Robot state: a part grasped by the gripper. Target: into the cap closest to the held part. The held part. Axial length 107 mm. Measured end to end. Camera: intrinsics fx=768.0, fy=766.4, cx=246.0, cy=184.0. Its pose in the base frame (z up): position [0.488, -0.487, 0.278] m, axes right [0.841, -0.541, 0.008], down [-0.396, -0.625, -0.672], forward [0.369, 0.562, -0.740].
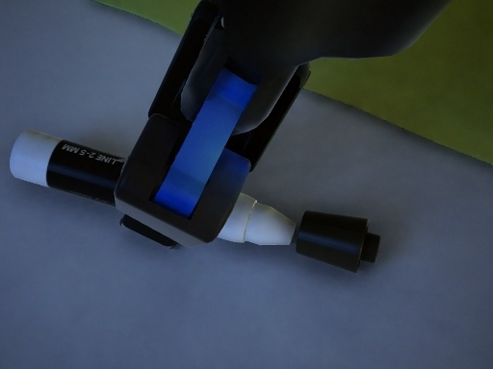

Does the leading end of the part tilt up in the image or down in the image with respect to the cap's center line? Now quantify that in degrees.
3.4 degrees down
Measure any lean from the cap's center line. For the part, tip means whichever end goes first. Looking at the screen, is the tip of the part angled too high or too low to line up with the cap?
Too low
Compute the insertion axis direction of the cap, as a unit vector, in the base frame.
[0.65, -0.76, 0.01]
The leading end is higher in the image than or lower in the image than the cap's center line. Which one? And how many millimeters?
1.5 mm lower
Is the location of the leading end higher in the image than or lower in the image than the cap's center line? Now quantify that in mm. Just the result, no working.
1.5 mm lower
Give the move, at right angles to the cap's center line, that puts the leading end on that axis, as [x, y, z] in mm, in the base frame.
[0.0, 0.0, 2.4]
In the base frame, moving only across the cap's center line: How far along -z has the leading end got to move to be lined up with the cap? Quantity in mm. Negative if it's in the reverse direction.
-2.4
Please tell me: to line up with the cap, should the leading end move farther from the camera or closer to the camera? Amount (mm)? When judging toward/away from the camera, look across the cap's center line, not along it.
Unclear from this view: somewhere between 8.0 mm closer and 5.0 mm farther. I'd look again from closer, or from another side.
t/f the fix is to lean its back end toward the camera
false
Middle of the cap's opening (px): (301, 231)
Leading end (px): (292, 234)
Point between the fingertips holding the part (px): (162, 204)
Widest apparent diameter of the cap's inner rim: 41 px
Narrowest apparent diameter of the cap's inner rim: 5 px
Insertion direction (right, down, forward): [0.96, 0.21, -0.20]
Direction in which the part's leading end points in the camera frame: [0.95, 0.28, -0.14]
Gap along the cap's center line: 3.1 mm
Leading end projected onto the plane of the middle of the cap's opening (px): (300, 236)
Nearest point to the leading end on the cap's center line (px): (293, 229)
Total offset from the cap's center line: 2.4 mm
